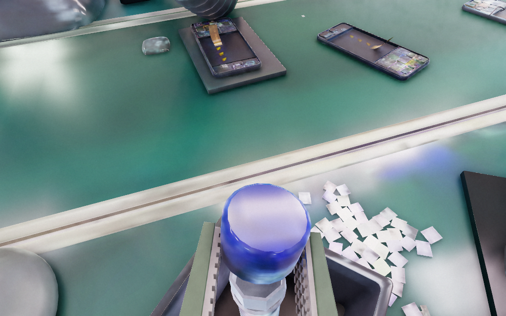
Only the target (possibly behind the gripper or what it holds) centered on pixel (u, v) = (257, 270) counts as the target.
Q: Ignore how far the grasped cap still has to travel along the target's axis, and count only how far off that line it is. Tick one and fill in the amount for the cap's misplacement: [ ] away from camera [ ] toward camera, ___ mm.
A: Away from camera, 1.5 mm

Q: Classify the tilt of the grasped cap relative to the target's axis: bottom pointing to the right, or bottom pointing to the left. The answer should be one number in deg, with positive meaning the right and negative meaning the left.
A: -9

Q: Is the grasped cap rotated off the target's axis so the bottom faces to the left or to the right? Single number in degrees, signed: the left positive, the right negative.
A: 9

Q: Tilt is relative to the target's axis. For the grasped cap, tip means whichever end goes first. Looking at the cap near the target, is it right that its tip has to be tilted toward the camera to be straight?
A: No

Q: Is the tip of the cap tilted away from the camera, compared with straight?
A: No
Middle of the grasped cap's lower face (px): [259, 244]
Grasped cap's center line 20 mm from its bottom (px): [266, 217]
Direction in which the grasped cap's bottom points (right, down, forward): [-0.13, 0.71, 0.69]
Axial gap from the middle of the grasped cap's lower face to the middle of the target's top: 26.8 mm
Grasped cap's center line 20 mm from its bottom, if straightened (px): [258, 221]
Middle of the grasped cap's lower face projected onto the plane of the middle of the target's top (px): [260, 267]
